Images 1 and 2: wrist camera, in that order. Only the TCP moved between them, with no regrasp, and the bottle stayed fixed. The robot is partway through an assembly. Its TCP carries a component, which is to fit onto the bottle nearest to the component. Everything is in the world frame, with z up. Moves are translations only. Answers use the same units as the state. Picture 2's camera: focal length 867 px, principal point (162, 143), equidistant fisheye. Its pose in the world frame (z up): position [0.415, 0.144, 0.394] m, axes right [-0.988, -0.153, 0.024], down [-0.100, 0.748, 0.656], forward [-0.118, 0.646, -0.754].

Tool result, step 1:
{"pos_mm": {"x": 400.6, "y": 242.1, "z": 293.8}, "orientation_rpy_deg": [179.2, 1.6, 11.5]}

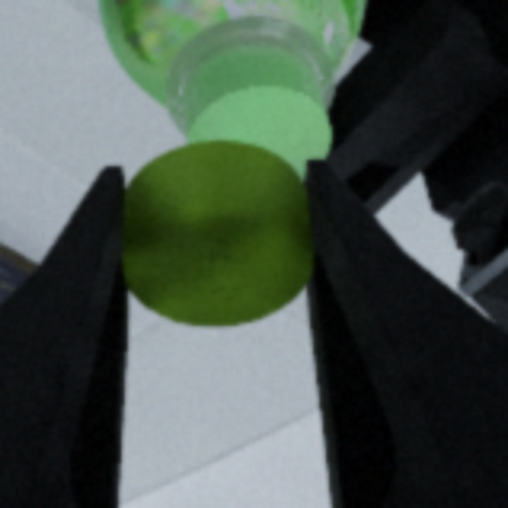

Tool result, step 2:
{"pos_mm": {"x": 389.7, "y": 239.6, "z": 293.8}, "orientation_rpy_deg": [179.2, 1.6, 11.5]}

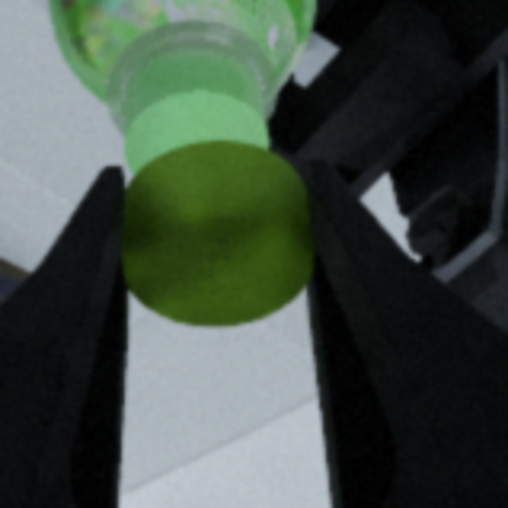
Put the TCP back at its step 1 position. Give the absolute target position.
{"x": 400.6, "y": 242.1, "z": 293.8}

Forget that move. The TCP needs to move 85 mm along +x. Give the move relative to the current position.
{"x": 85.0, "y": 0.0, "z": 0.0}

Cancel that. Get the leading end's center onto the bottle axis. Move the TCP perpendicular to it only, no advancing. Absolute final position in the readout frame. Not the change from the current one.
{"x": 391.8, "y": 240.4, "z": 293.8}

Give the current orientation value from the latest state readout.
[179.2, 1.6, 11.5]
